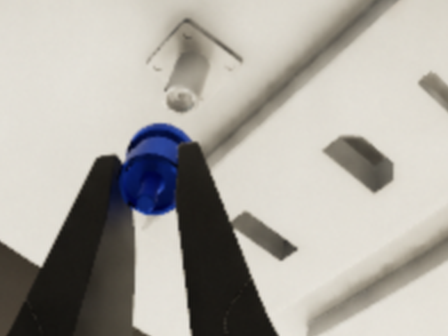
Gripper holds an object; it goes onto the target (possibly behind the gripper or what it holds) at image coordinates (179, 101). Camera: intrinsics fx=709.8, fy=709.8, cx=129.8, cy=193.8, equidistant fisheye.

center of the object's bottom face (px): (162, 154)
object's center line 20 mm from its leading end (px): (146, 198)
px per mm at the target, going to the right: 4.5
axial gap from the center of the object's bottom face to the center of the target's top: 14.4 mm
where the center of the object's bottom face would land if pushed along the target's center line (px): (176, 114)
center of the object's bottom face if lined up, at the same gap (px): (164, 140)
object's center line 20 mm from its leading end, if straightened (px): (137, 219)

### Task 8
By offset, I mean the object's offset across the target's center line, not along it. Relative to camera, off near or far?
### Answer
Far

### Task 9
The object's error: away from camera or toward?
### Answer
Away from the camera.

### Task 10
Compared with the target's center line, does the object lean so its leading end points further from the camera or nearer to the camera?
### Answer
further

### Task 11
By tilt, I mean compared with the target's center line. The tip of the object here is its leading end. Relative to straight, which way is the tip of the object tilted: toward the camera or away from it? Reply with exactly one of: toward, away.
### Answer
away
